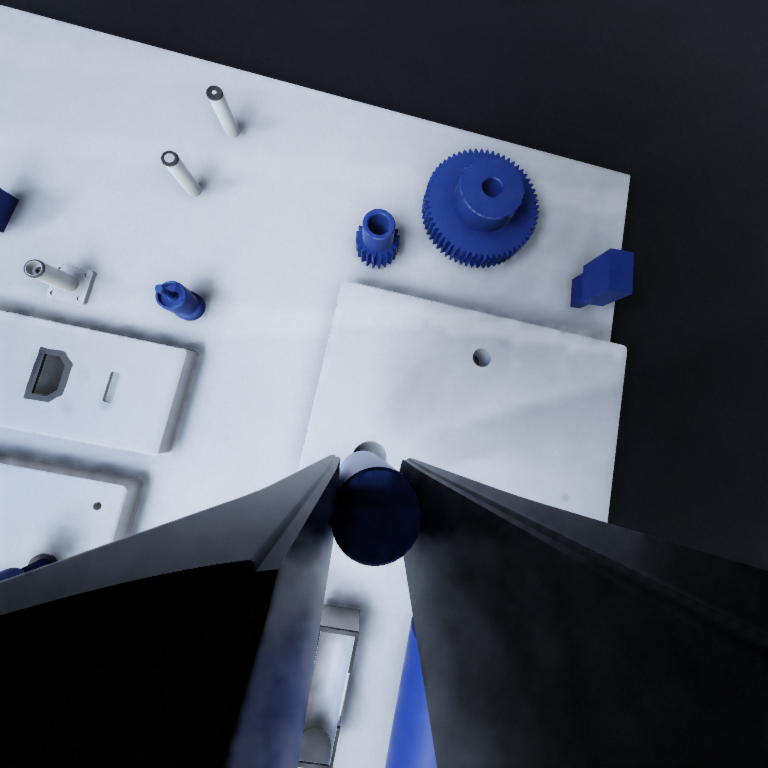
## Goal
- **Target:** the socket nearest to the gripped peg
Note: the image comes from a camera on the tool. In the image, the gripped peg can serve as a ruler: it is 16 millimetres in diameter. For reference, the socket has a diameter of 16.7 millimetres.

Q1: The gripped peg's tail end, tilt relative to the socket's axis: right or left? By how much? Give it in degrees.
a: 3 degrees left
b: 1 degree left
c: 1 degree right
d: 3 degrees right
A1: d
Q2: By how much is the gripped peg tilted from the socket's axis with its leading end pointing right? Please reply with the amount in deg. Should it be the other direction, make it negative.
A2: -3
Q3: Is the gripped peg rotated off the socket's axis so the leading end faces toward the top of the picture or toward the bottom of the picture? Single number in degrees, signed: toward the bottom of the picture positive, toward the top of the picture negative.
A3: 5
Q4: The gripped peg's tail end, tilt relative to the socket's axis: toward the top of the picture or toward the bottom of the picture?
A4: up
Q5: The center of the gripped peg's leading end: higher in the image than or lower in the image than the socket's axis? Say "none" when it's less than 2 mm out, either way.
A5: none
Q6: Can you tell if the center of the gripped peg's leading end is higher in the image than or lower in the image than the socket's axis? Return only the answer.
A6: higher
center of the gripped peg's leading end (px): [362, 474]
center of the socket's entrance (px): [370, 459]
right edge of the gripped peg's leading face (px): [384, 473]
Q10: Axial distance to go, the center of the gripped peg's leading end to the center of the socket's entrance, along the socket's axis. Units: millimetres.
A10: Hard to tell when looking along the axis: probably 26 to 40 mm. A side view would settle it.
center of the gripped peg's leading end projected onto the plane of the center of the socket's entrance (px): [362, 458]
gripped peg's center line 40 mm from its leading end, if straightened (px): [361, 522]
